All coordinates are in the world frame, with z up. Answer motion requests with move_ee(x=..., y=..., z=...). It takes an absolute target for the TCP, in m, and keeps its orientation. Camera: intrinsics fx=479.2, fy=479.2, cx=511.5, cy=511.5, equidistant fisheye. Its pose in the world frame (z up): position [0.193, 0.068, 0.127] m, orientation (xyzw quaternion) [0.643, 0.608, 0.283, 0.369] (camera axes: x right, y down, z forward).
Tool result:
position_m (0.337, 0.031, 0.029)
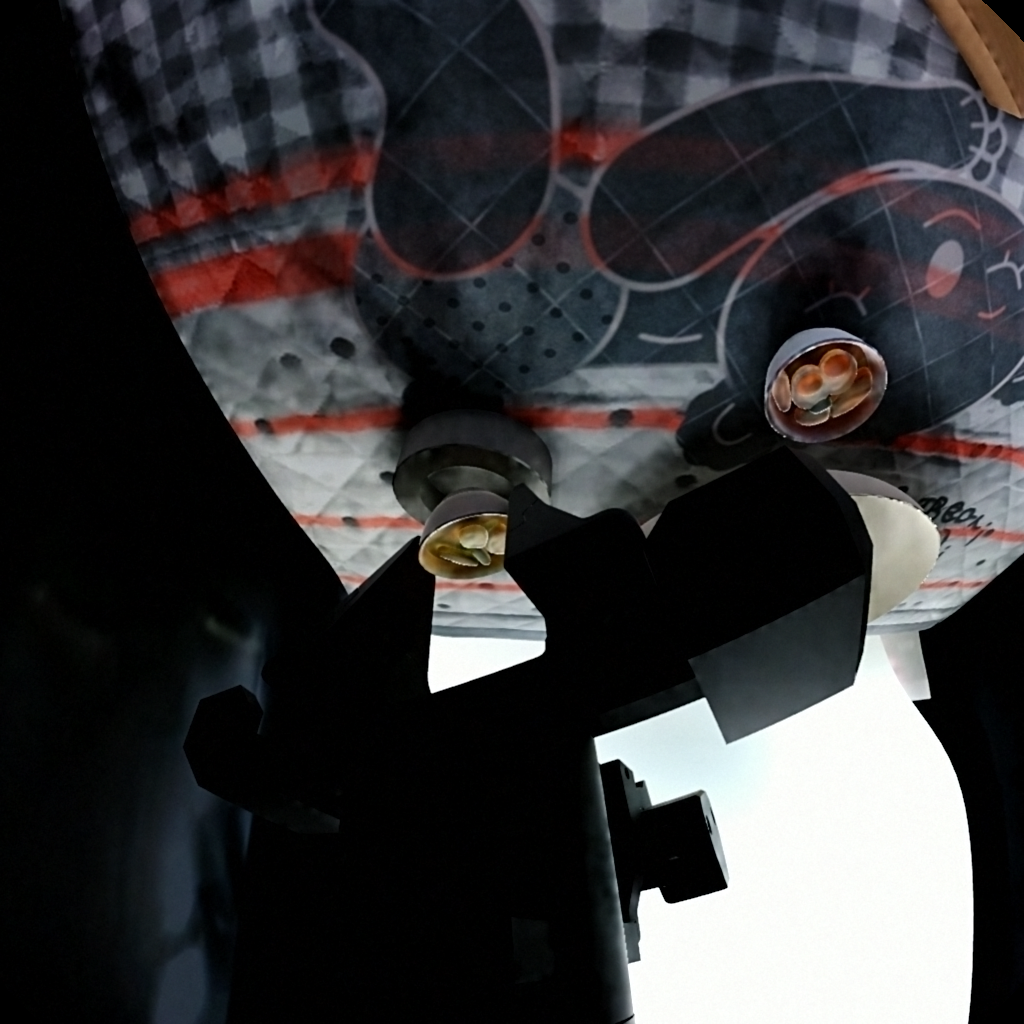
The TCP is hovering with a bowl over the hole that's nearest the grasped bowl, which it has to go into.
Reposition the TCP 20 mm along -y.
move_ee(x=0.337, y=0.011, z=0.029)
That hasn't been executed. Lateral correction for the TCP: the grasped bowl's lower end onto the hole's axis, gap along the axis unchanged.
move_ee(x=0.339, y=0.031, z=0.029)
